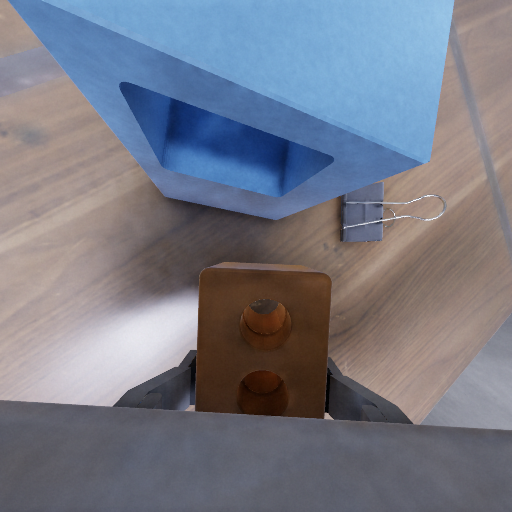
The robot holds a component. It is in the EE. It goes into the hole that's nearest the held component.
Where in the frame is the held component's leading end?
(264, 266)
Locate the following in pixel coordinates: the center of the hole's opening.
(233, 164)
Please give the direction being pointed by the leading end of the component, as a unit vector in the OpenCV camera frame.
[0.04, -1.00, -0.03]
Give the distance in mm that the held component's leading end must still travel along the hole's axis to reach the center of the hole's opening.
37.4 mm
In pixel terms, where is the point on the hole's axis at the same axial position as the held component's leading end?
(219, 263)
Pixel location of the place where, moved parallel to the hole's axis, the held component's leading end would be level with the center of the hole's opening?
(274, 192)
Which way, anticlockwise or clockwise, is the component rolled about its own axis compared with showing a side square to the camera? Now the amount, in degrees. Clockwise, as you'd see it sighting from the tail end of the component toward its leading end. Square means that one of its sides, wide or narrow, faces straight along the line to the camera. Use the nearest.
2 degrees clockwise
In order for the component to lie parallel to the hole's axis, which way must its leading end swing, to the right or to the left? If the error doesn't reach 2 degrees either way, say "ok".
right
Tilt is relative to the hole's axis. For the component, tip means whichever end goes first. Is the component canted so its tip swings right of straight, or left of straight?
Left
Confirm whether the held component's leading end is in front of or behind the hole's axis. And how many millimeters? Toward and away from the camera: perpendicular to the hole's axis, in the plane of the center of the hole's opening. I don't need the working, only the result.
21.3 mm behind
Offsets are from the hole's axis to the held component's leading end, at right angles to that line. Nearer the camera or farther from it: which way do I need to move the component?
Nearer the camera.
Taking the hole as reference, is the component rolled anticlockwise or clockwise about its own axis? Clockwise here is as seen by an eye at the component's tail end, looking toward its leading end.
anticlockwise
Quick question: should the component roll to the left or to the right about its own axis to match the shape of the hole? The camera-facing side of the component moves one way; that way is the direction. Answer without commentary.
right
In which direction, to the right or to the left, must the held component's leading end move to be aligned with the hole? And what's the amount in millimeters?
19.3 mm left
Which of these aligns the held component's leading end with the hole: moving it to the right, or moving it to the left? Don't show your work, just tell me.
left
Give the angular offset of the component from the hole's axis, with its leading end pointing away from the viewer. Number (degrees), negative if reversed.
-1
